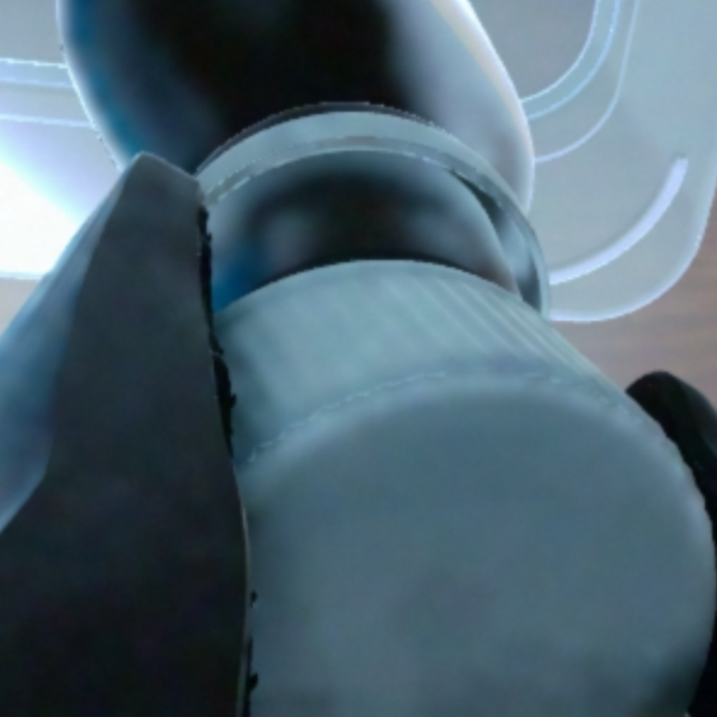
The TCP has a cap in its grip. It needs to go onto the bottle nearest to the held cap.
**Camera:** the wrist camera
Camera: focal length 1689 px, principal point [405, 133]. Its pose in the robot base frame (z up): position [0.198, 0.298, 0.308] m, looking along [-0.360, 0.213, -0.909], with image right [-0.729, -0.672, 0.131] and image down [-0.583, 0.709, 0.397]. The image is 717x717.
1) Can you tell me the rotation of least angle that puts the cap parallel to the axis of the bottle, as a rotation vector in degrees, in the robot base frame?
[-14, 4, 0]
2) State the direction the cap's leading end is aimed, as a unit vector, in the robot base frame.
[0.07, 0.24, -0.97]
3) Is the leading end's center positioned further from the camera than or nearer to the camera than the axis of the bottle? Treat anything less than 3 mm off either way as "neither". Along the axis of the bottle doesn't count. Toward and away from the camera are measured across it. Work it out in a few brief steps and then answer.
Leading end at [353, 526], bottle at [370, 416]
Gap along the axis ≈ 20.3 mm
Pushed straight on, it lands at [321, 336]
Its miss has a component of 87.7 px nearer to the camera
Scale that way ≈ 12.95 px/mm
Offset = 87.7 / 12.95 = 6.8 mm
Final answer: nearer
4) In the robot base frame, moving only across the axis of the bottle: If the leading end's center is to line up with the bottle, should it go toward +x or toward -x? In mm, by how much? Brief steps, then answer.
Move to the right ≈ 2.2 mm, along [-0.63, -0.78, 0.00]
Move further from the camera ≈ 6.8 mm, along [-0.78, 0.63, 0.00]
x: 2.2 × -0.63 + 6.8 × -0.78 = -6.7 mm
Final answer: -x, 6.7 mm
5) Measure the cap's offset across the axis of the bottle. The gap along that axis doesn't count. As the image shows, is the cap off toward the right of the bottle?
No
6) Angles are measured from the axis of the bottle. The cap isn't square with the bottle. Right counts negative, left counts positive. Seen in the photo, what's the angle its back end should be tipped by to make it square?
13°
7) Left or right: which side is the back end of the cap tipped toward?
Right
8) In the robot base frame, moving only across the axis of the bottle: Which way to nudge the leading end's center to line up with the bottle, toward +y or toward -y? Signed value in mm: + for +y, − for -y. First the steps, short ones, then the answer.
Move to the right ≈ 2.2 mm, along [-0.63, -0.78, 0.00]
Move further from the camera ≈ 6.8 mm, along [-0.78, 0.63, 0.00]
y: 2.2 × -0.78 + 6.8 × 0.63 = 2.6 mm
Final answer: 2.6
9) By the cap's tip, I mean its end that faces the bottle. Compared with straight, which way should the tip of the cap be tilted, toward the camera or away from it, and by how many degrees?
Toward the camera, 6°
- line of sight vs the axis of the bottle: 34 degrees
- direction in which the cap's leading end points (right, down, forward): [-0.34, -0.25, 0.91]
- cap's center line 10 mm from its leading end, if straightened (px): [374, 650]
